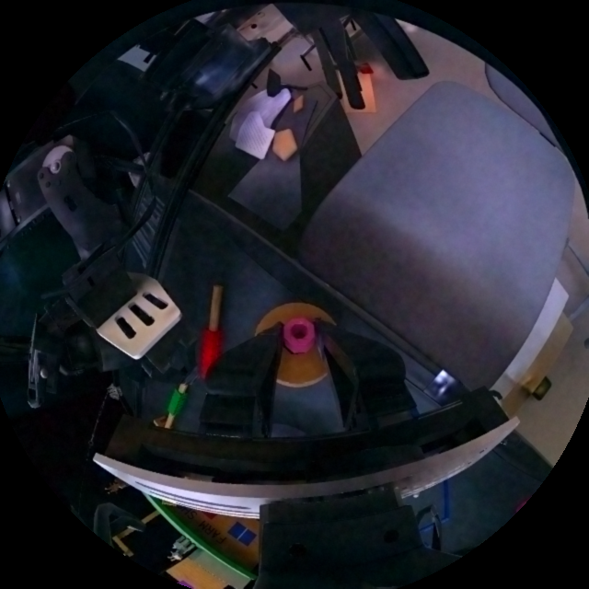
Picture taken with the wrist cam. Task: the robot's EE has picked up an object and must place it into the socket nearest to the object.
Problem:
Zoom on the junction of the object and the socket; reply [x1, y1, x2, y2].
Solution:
[240, 300, 340, 400]
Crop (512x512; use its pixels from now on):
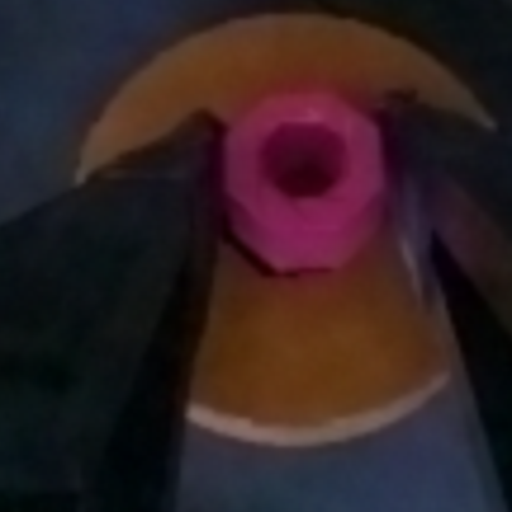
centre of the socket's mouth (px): (292, 204)

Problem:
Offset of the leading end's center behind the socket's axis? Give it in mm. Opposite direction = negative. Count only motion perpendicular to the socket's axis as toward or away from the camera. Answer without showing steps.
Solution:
-1.0
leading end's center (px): (305, 203)
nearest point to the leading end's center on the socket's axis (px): (291, 196)
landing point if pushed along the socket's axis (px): (305, 211)
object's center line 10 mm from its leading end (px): (304, 170)
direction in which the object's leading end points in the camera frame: [0.03, 0.62, 0.79]

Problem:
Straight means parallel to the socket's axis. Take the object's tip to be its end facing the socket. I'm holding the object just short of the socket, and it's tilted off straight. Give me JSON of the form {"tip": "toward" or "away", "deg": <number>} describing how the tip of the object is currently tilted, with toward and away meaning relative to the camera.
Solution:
{"tip": "toward", "deg": 5}

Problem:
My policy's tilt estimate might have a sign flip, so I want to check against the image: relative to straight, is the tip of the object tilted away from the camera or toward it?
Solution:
The tip is tilted toward the camera.
